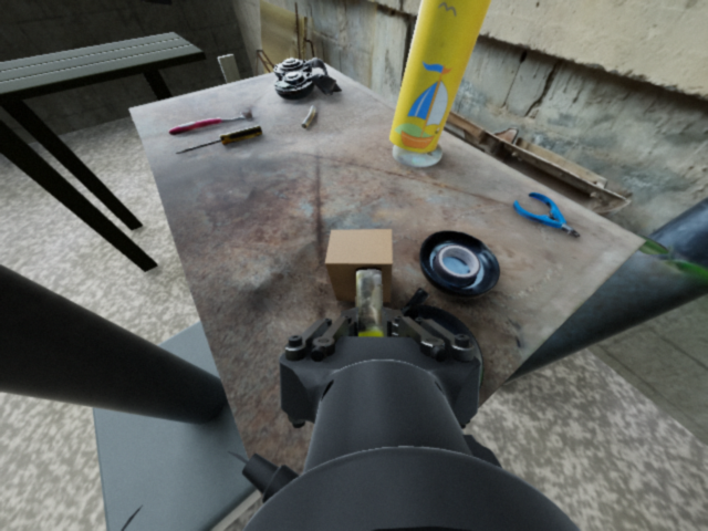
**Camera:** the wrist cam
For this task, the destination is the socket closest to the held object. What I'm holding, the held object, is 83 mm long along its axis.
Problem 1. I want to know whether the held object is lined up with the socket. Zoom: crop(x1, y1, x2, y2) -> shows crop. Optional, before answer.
crop(320, 230, 440, 350)
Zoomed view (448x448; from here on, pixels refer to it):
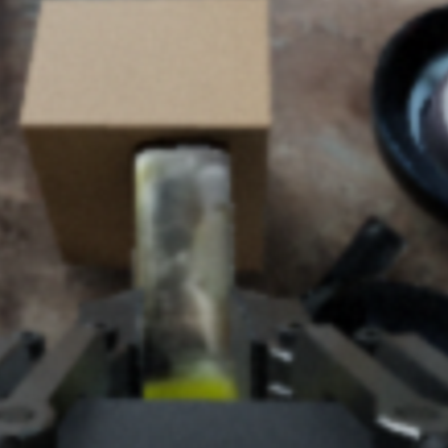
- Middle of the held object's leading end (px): (180,157)
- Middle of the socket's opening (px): (181,154)
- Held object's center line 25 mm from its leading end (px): (184,243)
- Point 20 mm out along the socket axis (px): (177,217)
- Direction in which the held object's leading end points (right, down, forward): [0.00, -0.85, 0.52]
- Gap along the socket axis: 4.0 mm
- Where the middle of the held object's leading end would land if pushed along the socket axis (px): (181,144)
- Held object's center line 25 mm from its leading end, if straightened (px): (176,239)

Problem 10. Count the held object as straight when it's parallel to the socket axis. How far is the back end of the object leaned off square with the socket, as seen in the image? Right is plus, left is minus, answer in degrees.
5°

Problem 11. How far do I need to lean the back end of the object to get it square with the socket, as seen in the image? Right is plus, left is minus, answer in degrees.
-5°
